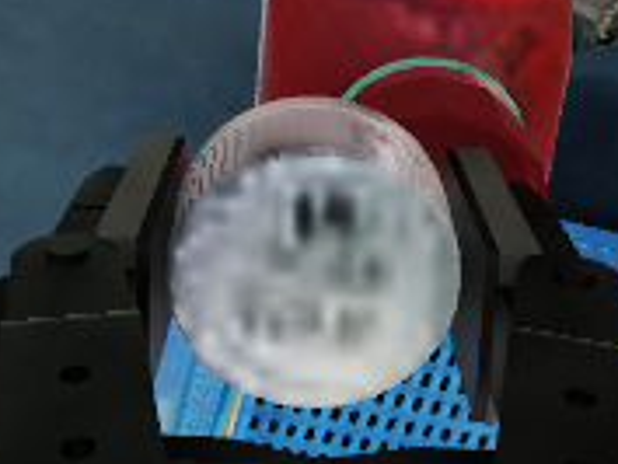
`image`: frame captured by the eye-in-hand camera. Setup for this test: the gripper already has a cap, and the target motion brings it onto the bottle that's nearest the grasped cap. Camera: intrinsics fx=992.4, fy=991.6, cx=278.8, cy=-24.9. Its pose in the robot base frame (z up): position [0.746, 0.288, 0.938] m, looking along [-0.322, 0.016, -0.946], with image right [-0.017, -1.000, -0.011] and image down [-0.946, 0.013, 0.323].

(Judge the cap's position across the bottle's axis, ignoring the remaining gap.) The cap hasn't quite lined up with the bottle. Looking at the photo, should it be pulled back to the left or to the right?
It should be pulled back to the right.

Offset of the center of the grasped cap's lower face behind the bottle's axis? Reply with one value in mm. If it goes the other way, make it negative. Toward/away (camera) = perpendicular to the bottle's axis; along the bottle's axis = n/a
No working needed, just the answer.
-5.0

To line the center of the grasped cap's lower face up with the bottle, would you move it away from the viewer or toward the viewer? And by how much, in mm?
5.0 mm away

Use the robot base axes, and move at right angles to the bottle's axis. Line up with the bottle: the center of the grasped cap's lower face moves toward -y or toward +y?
-y

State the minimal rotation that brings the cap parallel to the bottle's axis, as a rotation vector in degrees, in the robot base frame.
[0, -4, 0]

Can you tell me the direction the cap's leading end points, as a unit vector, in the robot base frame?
[-0.07, -0.01, -1.00]

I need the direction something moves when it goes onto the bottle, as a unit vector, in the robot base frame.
[0.00, 0.00, -1.00]

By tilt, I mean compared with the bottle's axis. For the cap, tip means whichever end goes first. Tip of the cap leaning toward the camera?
No

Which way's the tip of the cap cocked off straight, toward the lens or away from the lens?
Away

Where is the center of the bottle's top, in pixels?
(439, 212)

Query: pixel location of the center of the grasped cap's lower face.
(311, 222)

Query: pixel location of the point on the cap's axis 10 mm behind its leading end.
(312, 259)

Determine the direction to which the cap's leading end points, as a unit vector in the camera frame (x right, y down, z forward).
[0.02, -0.26, 0.97]

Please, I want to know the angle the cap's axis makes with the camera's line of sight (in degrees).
29

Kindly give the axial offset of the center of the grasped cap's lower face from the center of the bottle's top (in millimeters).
5.8

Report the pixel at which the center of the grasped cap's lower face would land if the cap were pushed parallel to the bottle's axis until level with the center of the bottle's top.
(310, 201)
